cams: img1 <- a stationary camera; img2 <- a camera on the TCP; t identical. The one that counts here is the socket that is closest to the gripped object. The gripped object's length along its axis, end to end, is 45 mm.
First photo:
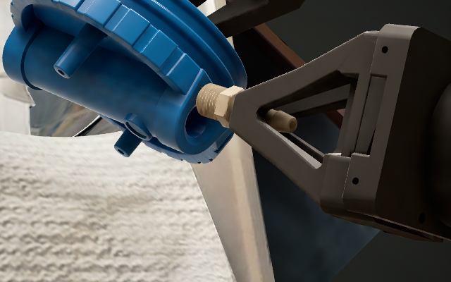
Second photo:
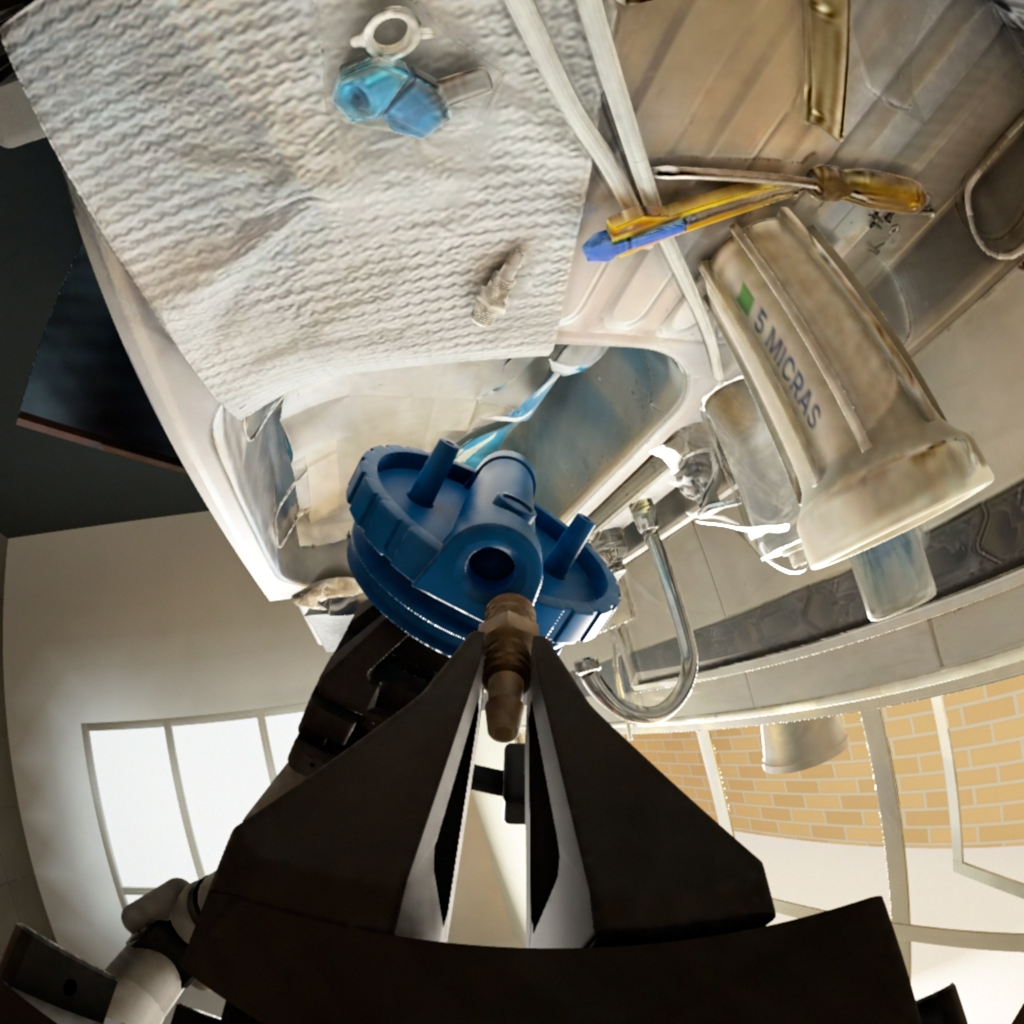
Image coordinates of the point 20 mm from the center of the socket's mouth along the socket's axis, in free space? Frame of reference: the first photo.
[237, 137]
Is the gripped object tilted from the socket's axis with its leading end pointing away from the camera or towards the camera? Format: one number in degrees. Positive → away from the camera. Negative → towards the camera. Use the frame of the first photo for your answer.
0.0
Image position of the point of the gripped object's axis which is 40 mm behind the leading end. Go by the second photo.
[504, 718]
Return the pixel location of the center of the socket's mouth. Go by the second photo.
[490, 574]
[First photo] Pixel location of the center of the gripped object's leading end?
[206, 99]
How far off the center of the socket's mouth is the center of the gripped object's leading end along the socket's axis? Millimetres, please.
3.6 mm
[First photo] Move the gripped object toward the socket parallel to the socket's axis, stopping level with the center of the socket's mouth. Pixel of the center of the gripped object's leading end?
[200, 96]
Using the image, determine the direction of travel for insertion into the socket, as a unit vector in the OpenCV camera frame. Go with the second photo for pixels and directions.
[0.02, -0.29, 0.96]
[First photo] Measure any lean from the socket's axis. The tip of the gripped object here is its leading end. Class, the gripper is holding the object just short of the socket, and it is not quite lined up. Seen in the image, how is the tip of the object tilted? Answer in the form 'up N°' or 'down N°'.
down 3.8°
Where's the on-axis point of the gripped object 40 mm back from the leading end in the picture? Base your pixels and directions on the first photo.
[283, 122]
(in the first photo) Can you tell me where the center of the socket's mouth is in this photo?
[201, 122]
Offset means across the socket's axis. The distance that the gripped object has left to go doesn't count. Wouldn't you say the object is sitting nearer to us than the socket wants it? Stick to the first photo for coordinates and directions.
Yes
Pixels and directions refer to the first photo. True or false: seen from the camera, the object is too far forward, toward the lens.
True
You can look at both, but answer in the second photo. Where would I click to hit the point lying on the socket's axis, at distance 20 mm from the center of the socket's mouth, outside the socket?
[484, 609]
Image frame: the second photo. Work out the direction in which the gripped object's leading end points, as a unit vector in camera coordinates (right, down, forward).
[0.03, -0.35, 0.93]
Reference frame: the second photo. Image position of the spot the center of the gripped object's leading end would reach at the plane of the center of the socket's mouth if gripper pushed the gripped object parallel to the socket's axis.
[510, 607]
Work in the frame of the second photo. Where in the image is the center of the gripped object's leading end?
[510, 613]
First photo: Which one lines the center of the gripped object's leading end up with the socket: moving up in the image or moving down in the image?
down
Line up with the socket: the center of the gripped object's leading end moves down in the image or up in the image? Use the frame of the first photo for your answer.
down
